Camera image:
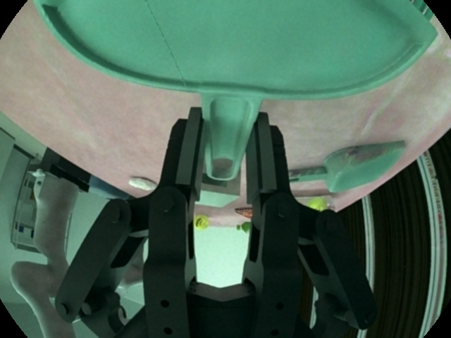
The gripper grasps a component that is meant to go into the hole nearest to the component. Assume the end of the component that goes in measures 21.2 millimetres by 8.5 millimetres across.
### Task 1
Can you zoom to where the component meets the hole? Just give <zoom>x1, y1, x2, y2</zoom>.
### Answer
<zoom>170, 100, 300, 230</zoom>
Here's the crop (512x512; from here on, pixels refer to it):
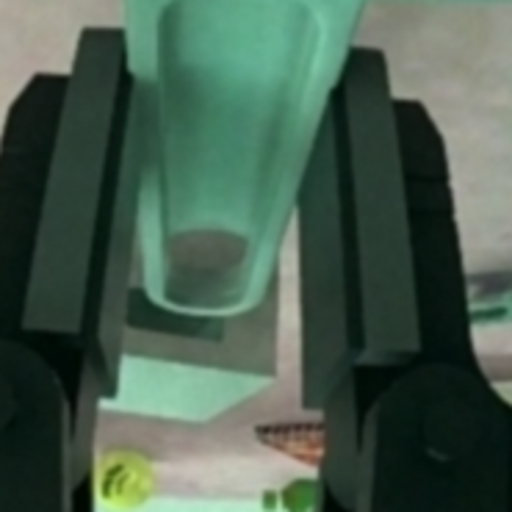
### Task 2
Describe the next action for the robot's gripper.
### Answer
Swing the component's back end 15 degrees right, pivoting on its leading end. Shift the component 3.1 mm up in the image. Then guide it straight in.
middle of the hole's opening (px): (176, 314)
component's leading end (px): (202, 296)
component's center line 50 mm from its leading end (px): (221, 144)
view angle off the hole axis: 25 degrees
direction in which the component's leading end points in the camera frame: [-0.07, 0.42, 0.91]
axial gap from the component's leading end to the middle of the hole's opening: 20.3 mm
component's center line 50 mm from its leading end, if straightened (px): (321, 165)
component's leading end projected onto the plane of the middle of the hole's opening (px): (173, 327)
